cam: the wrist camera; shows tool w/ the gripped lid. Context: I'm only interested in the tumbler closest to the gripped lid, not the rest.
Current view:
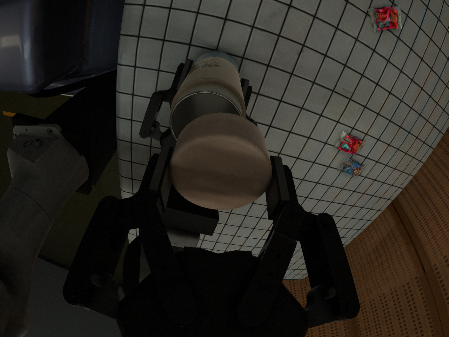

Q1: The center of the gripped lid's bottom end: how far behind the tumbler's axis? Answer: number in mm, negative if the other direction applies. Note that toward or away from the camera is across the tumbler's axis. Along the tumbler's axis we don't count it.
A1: 8.1
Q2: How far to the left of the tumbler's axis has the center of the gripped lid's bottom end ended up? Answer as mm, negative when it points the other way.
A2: -13.0
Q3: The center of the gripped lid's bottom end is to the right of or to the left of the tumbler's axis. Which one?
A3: right
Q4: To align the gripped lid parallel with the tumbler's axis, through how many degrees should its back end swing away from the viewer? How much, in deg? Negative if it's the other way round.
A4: -2
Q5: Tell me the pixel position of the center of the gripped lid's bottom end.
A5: (221, 153)
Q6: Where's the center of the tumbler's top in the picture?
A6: (205, 126)
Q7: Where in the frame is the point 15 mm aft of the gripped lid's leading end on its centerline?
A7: (220, 167)
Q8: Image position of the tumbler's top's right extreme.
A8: (243, 130)
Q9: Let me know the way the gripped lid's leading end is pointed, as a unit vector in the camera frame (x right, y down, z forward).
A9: [0.02, -0.66, 0.75]
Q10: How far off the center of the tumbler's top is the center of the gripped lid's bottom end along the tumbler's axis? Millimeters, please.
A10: 21.6 mm
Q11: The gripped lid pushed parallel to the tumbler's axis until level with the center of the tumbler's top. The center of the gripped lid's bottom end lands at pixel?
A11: (222, 136)
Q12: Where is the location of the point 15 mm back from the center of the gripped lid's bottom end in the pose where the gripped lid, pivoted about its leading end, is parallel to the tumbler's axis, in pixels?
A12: (221, 167)
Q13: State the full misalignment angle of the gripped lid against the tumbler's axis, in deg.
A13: 2 degrees
